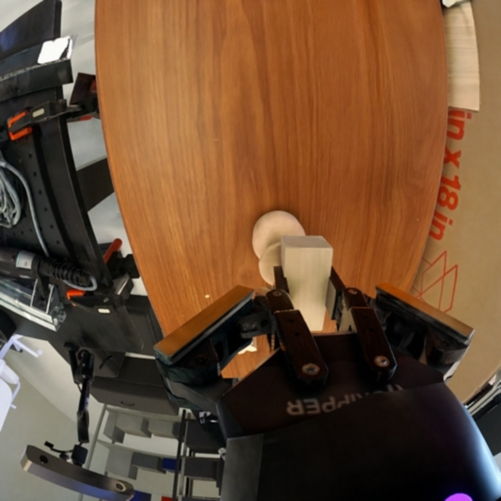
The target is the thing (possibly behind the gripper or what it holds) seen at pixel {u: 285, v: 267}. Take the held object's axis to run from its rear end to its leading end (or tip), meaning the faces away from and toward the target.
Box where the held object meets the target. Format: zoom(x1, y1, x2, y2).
zoom(220, 200, 360, 340)
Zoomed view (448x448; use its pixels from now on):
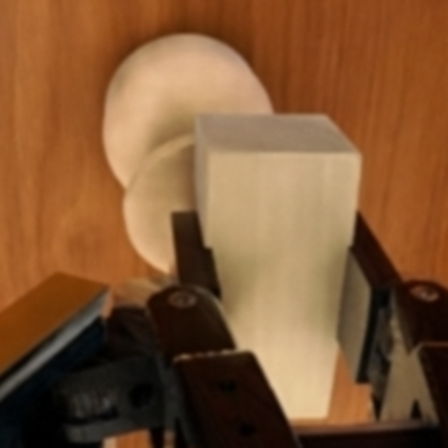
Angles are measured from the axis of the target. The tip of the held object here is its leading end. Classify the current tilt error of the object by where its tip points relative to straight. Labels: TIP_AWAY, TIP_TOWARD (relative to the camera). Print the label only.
TIP_AWAY
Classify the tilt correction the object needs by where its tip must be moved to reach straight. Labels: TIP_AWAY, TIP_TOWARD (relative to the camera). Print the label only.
TIP_TOWARD
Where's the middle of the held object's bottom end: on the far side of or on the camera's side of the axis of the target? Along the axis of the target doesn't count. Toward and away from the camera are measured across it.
far side
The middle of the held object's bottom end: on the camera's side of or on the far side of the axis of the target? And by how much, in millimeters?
4.8 mm to the far side
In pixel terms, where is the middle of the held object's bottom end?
x=254, y=240
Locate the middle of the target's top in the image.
x=210, y=214
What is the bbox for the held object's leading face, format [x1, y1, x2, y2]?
[187, 112, 326, 351]
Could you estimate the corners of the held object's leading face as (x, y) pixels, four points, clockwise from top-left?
x=195, y=112, x=326, y=114, x=302, y=349, x=187, y=351
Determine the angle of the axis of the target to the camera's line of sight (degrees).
36
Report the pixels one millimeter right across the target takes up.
4.2
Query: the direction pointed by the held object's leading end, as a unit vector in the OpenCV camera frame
[0.05, -0.32, 0.95]
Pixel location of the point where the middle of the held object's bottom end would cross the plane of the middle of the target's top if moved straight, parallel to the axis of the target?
x=248, y=220
